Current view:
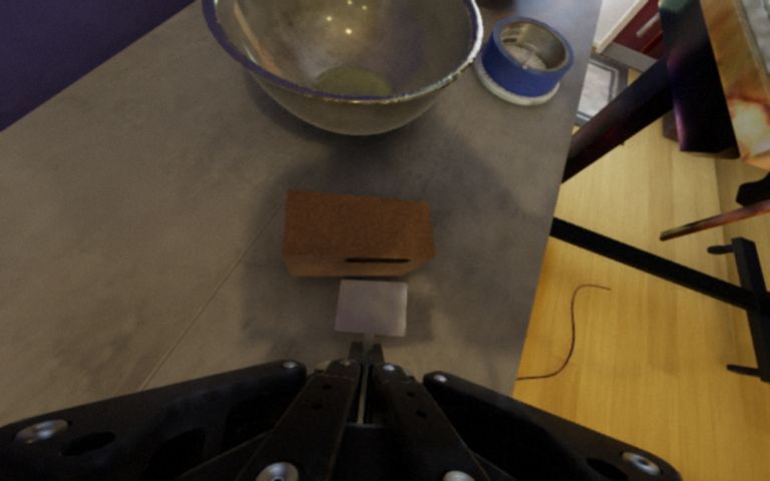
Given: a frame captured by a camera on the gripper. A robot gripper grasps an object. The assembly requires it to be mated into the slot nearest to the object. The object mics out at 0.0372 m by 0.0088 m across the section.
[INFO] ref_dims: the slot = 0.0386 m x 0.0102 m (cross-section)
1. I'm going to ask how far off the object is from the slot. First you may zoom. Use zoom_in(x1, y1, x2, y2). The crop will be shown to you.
zoom_in(280, 200, 500, 420)
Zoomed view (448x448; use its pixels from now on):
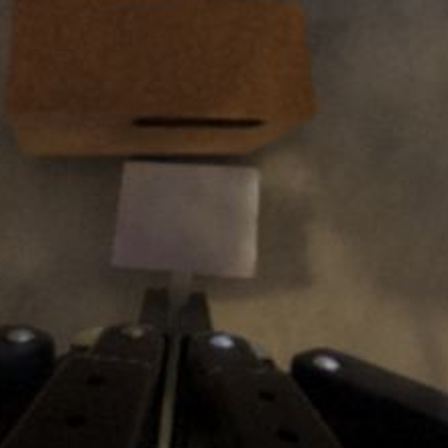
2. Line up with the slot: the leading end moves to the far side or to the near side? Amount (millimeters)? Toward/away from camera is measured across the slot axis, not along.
Hard to tell from this view: probably between 2.0 mm to the near side and 8.0 mm to the far side. A closer look or another angle would help.
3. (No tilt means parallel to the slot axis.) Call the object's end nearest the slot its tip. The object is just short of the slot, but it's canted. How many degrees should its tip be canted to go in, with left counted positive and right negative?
+7.5°
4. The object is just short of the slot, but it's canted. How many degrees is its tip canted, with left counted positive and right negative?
-7.5°
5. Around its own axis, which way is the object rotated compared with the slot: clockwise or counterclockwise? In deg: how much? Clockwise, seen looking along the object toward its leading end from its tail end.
25.4° counterclockwise
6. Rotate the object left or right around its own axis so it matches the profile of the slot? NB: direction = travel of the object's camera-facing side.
Right
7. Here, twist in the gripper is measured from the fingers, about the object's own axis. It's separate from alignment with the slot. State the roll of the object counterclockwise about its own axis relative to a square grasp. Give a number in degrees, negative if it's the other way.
14.5
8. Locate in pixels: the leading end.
(190, 166)
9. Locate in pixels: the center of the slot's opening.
(200, 123)
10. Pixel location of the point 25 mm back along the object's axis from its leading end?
(182, 265)
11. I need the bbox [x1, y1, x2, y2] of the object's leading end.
[125, 161, 259, 171]
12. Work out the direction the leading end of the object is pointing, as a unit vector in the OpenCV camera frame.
[0.07, -0.95, 0.31]
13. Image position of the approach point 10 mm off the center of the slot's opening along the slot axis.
(202, 158)
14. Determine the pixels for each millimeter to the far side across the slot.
0.9
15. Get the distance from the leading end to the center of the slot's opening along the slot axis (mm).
12.0
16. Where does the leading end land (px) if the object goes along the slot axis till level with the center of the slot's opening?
(189, 123)
